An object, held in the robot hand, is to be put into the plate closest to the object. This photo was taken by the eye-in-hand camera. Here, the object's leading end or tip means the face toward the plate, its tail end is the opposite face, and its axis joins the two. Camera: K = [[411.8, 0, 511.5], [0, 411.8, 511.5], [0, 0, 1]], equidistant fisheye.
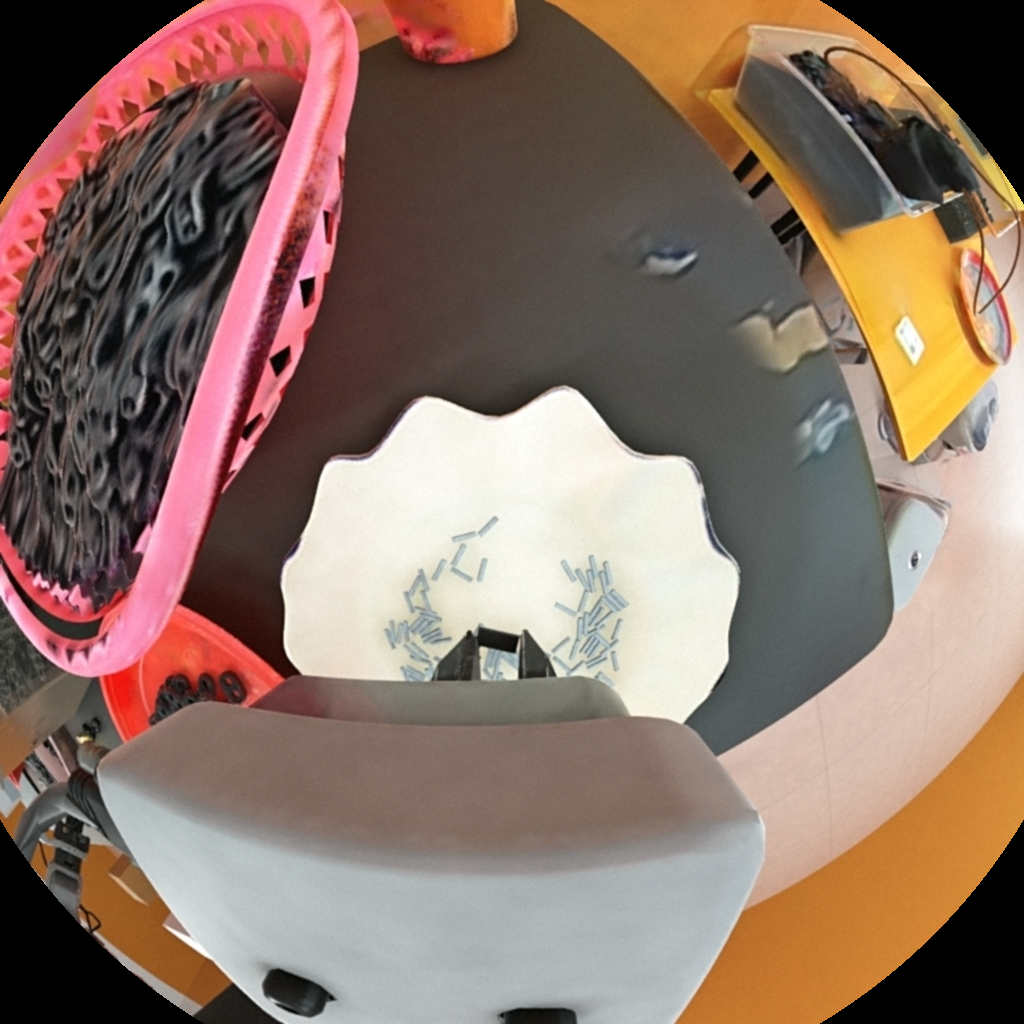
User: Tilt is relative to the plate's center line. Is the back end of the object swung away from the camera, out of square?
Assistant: No

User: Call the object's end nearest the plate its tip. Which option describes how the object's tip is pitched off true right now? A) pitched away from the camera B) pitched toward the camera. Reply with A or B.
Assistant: A

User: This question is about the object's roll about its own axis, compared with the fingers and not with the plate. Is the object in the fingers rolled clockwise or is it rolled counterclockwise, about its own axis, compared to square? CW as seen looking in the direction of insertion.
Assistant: clockwise

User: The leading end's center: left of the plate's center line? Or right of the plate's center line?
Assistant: left

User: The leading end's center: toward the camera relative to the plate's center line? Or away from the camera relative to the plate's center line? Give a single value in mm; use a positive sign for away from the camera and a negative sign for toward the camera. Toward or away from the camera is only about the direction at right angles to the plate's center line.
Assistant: -10.7
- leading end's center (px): [497, 638]
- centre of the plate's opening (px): [504, 647]
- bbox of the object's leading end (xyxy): [475, 624, 519, 651]
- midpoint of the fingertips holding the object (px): [497, 636]
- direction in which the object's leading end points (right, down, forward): [0.02, -0.05, 1.00]
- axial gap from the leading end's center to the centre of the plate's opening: 13.0 mm
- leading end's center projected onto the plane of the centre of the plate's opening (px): [500, 622]
